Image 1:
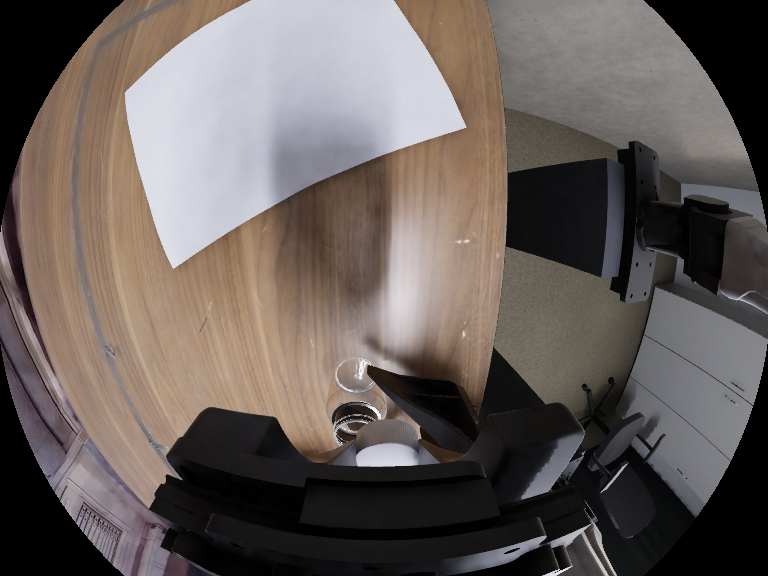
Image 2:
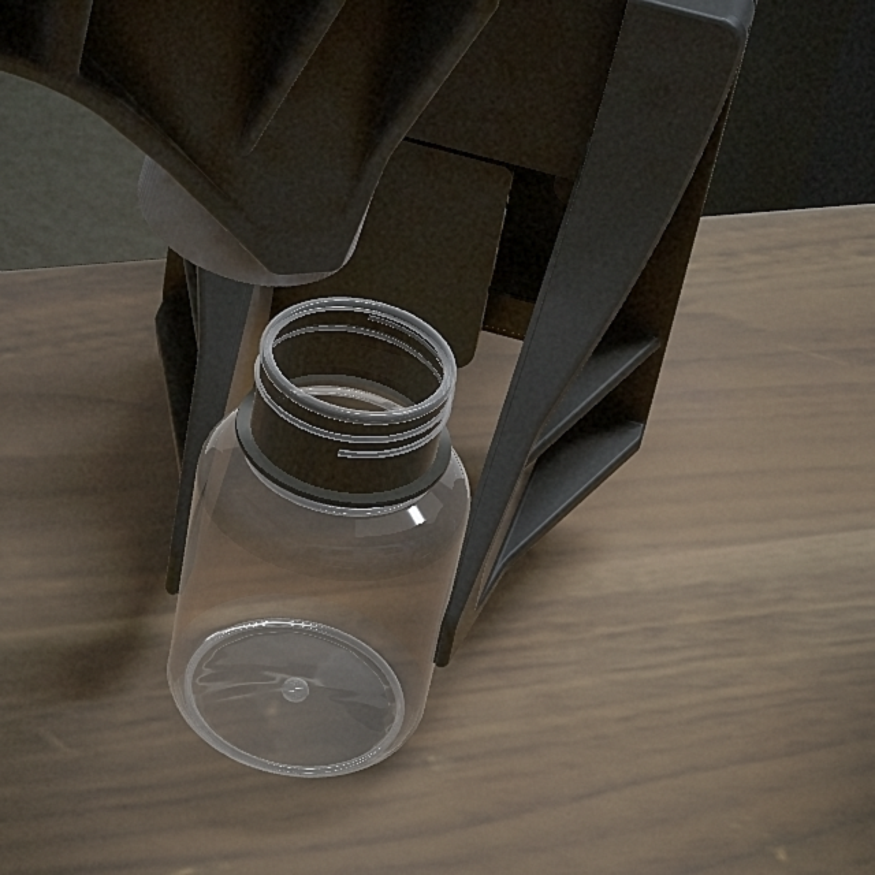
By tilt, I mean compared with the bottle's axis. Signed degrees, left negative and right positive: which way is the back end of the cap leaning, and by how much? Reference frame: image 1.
-5°
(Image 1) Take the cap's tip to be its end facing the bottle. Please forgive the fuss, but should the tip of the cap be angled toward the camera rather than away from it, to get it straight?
No
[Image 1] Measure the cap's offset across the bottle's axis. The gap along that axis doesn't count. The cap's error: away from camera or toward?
Toward the camera.
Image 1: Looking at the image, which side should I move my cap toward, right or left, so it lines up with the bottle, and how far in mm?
Left, 20.1 mm
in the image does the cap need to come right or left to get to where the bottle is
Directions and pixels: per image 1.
left
